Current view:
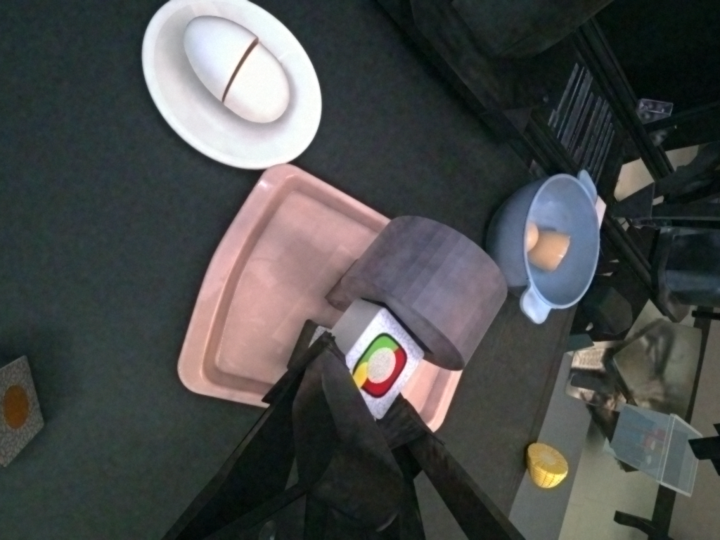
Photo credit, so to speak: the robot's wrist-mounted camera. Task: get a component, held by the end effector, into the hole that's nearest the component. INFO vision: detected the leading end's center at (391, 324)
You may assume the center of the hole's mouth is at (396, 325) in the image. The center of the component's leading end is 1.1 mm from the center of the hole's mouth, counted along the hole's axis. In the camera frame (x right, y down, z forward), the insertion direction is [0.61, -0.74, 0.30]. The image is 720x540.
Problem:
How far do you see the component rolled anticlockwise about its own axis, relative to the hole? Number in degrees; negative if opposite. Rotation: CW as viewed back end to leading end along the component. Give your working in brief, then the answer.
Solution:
Across its leading end, its midline runs from (369, 300) to (411, 345)
Matched to the hole, that would run from (367, 299) to (414, 347)
So it's rolled about 7° clockwise
=> -7

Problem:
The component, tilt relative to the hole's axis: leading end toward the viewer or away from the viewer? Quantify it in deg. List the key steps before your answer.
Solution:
If it were straight, the component would be seen about 77° from end-on
It's seen about 77° from end-on
Its back end leans 77 - 77 = 0°
=> 0 deg
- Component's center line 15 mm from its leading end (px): (373, 350)
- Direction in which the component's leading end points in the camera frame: [0.61, -0.74, 0.29]
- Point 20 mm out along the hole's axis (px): (371, 360)
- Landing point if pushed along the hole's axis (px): (393, 322)
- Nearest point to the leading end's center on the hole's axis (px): (395, 327)
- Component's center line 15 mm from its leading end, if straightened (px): (373, 350)
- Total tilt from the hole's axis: 1 deg
